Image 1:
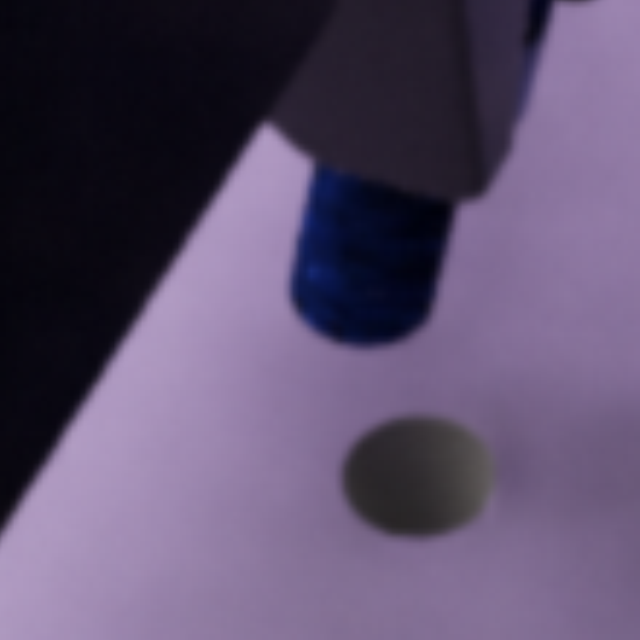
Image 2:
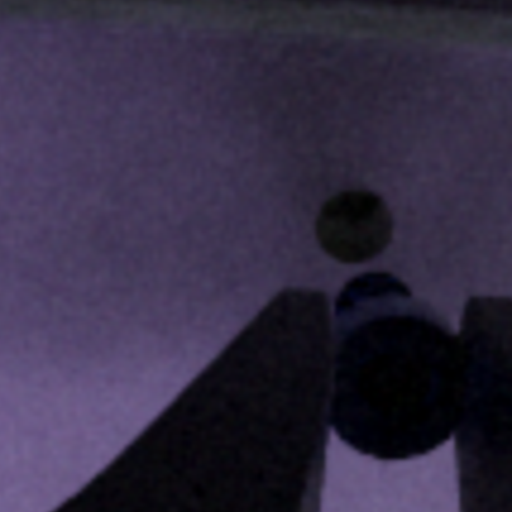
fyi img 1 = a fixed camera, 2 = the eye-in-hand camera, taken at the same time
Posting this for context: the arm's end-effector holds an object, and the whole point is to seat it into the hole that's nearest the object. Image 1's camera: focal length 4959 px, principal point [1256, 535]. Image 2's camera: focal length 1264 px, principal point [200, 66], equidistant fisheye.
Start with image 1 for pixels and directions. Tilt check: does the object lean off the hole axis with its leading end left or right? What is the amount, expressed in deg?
left, 10°
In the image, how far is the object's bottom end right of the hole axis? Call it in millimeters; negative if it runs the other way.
-2.8
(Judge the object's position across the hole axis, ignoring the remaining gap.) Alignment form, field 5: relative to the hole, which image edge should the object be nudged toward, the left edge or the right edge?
Right edge
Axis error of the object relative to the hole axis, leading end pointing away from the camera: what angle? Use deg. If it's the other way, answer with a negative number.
3
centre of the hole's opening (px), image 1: [418, 475]
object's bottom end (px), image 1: [361, 293]
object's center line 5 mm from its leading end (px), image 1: [373, 241]
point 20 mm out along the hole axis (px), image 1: [408, 264]
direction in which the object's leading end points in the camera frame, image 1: [-0.28, 0.56, 0.78]
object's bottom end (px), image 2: [374, 308]
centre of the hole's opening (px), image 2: [354, 227]
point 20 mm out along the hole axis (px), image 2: [367, 295]
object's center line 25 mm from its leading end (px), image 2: [389, 379]
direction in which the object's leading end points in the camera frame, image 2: [0.08, -0.06, 1.00]
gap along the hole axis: 17.4 mm
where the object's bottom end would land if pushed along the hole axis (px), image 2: [362, 247]
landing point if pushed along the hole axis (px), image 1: [372, 475]
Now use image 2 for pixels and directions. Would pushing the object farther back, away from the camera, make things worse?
Yes
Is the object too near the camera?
No
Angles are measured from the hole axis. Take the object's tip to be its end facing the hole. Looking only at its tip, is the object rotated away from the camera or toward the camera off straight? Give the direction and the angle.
Away from the camera, 10°
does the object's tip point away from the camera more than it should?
yes
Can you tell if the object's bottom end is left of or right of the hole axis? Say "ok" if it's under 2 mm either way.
ok
